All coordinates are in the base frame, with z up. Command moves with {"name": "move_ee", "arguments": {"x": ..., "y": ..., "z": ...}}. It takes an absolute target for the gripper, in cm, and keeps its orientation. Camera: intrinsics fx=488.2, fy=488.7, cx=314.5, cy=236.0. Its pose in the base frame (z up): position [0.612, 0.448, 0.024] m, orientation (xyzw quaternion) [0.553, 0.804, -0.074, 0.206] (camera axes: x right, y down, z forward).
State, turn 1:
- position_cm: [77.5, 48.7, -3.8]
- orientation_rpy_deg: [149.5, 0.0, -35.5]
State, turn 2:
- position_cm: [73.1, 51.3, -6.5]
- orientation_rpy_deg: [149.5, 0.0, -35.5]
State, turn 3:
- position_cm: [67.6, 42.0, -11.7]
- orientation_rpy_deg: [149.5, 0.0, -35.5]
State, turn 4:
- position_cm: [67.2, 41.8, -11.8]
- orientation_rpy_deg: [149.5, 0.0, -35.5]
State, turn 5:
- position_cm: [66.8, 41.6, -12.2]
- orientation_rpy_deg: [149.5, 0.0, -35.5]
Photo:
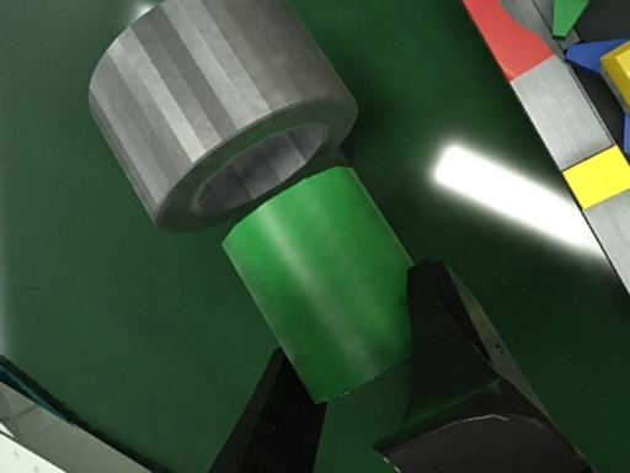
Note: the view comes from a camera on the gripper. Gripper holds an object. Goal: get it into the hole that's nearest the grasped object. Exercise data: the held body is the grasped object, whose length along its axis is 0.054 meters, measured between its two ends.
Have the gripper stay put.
{"name": "move_ee", "arguments": {"x": 66.8, "y": 41.6, "z": -12.2}}
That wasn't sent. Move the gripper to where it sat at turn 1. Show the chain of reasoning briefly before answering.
Now at [66.8, 41.6, -12.2]
Move by [10.7, 7.1, 8.4]
x: 66.8 + 10.7 = 77.5
y: 41.6 + 7.1 = 48.7
z: -12.2 + 8.4 = -3.8
So: {"name": "move_ee", "arguments": {"x": 77.5, "y": 48.7, "z": -3.8}}
